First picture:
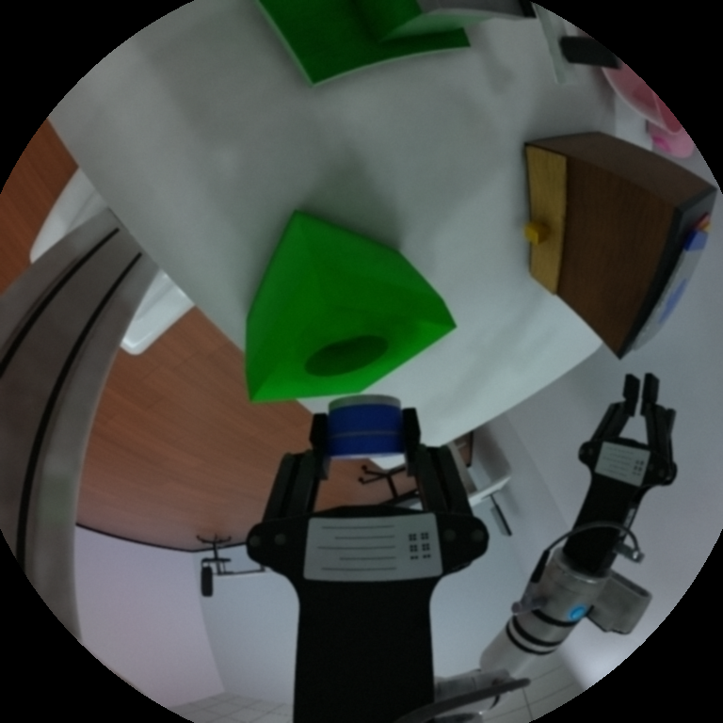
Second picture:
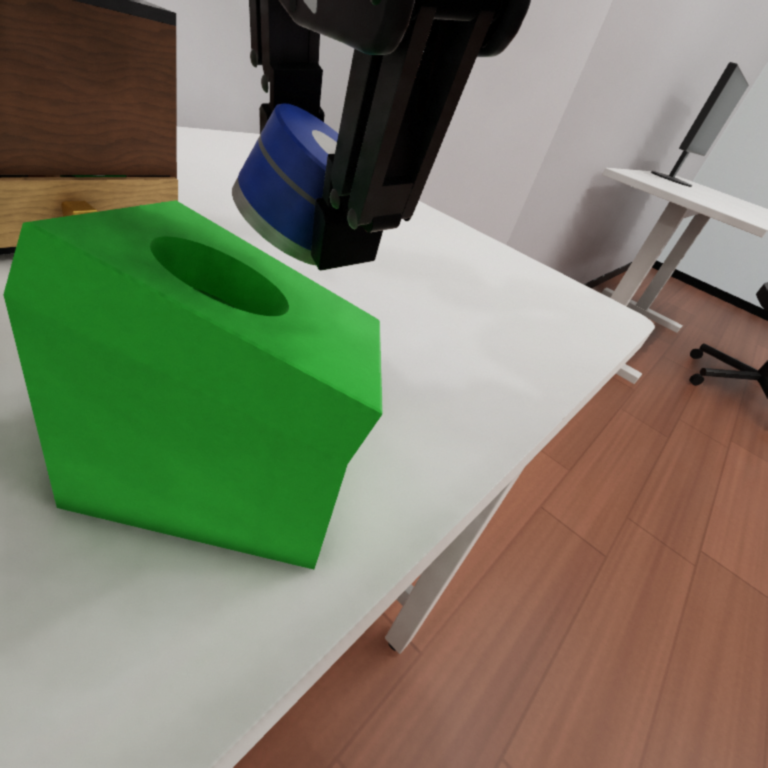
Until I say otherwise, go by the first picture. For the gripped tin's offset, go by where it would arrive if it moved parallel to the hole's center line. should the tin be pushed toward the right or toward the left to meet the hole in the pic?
toward the left
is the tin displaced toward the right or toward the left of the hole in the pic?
toward the right
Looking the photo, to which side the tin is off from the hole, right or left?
Right
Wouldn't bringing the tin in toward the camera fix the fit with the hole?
Yes
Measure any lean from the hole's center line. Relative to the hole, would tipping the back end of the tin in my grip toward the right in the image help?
Yes
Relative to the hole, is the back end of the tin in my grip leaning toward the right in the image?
No
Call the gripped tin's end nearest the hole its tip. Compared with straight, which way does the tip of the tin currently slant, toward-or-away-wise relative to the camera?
Away from the camera
